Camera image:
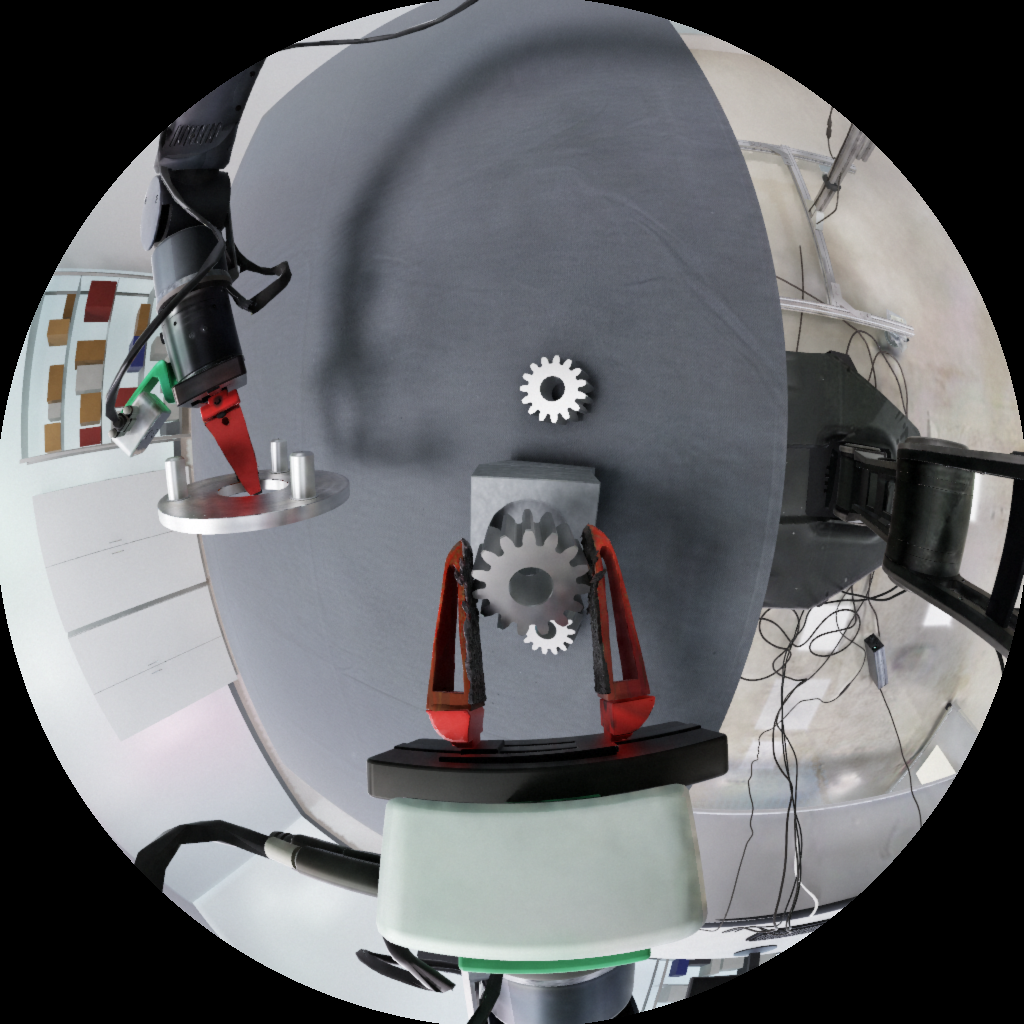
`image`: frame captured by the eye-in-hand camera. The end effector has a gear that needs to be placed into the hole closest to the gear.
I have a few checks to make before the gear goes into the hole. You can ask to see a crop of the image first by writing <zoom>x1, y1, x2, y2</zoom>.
<zoom>420, 440, 670, 690</zoom>
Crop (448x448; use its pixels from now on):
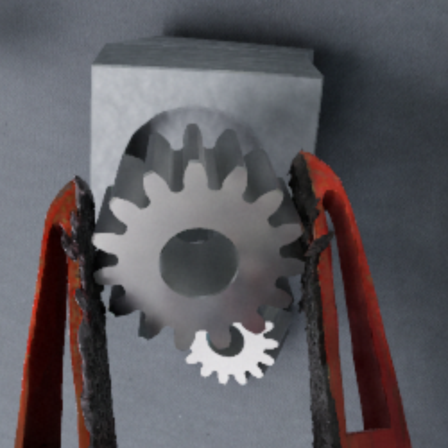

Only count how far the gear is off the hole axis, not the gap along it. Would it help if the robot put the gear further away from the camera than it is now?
Yes

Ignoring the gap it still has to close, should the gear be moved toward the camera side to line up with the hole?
No

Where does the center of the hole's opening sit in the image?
(193, 176)

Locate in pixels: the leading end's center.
(196, 212)

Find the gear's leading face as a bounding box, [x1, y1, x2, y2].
[104, 123, 287, 290]

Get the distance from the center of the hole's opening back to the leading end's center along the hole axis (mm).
41.7

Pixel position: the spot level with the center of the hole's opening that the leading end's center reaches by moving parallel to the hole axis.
(194, 150)

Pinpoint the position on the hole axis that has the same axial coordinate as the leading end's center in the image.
(194, 243)
